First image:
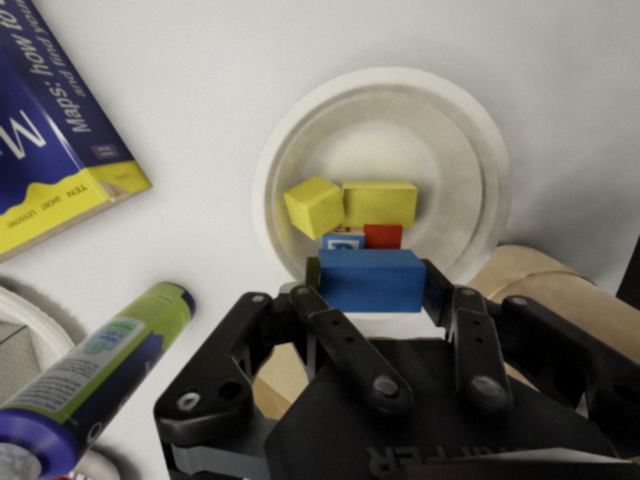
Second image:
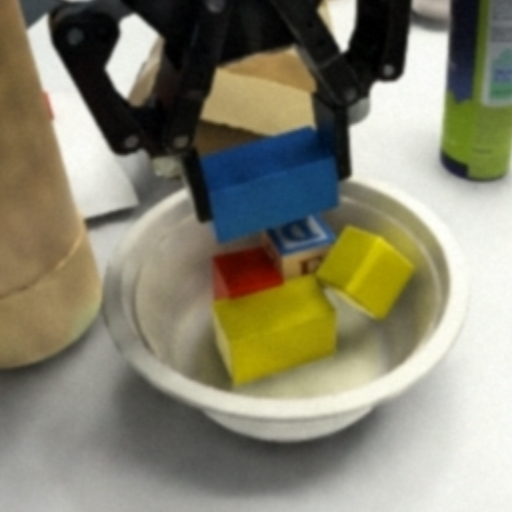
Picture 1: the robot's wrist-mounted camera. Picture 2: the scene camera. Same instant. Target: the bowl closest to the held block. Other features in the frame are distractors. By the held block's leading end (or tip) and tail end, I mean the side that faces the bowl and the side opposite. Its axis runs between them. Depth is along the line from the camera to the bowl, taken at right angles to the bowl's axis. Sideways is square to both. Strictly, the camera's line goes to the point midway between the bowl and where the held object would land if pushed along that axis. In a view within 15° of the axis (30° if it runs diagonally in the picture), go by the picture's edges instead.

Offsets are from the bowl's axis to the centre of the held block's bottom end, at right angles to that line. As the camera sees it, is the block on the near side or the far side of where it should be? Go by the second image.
the far side

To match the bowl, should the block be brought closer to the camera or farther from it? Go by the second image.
Closer

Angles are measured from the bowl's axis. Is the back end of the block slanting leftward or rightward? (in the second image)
It slants leftward.

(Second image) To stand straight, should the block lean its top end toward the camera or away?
away

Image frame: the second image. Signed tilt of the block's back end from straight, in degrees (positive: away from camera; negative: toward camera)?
-3°

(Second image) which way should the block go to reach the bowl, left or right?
right
